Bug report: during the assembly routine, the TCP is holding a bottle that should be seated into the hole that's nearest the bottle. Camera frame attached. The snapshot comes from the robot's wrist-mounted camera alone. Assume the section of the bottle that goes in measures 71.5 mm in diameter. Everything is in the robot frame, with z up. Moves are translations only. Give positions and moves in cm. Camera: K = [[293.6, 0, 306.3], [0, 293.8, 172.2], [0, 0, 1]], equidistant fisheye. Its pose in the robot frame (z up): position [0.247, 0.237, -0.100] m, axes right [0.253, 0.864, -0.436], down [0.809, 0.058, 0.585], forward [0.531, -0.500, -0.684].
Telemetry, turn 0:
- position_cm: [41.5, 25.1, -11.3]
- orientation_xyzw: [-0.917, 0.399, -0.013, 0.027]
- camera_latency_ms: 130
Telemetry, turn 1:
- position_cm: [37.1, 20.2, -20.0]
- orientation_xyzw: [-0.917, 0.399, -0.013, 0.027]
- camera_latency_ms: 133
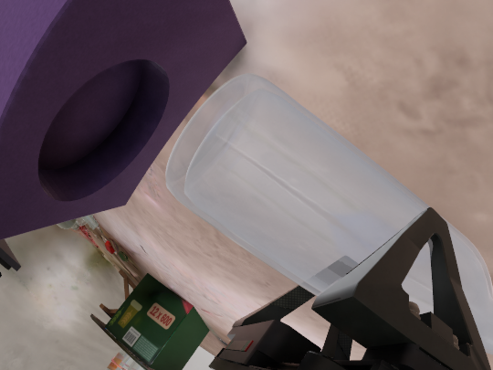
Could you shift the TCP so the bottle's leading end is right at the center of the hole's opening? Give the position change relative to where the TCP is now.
[-2.1, -1.5, 4.1]
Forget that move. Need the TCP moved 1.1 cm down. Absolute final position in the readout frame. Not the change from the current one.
[37.1, 20.2, -21.1]
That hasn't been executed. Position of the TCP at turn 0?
[41.5, 25.1, -11.3]
